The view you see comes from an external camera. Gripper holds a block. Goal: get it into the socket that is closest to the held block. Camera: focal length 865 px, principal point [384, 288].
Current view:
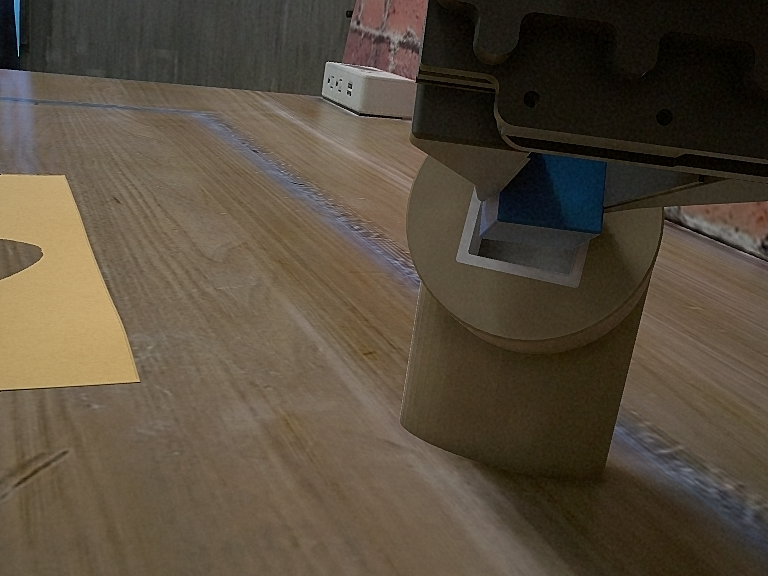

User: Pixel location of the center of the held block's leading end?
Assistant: [530, 197]

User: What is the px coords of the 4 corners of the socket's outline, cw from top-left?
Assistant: [492, 156], [594, 175], [570, 276], [467, 253]

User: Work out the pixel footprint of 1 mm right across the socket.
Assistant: 3.8

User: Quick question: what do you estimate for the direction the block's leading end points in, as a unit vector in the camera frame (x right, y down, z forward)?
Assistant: [-0.07, 0.11, 0.99]

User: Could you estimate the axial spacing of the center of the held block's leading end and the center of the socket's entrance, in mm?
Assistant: 4.6

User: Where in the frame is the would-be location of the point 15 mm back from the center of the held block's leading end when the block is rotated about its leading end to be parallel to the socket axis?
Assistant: [525, 181]

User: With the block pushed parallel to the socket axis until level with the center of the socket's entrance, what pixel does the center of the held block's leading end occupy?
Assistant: [531, 202]

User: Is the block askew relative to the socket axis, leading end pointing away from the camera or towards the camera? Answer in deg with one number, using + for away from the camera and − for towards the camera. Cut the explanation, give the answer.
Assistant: 8

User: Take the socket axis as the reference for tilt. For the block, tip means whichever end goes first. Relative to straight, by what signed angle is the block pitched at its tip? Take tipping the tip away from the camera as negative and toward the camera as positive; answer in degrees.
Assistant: -8°

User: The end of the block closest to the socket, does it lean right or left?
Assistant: It leans left.

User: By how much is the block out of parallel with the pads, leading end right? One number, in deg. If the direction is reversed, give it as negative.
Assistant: -1

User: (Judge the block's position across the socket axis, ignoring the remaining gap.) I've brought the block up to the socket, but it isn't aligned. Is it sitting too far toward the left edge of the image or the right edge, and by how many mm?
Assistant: The right edge, 1.2 mm

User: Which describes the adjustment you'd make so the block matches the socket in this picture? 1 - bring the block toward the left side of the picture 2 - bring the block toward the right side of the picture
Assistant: 1

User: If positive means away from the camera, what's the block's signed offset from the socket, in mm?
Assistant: +3.2 mm

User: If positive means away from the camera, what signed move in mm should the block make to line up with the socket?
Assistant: -3.2 mm

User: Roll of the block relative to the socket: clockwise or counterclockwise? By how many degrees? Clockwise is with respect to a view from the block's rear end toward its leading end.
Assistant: 8 degrees counterclockwise

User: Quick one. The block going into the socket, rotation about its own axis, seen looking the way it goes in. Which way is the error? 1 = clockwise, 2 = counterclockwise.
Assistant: 2
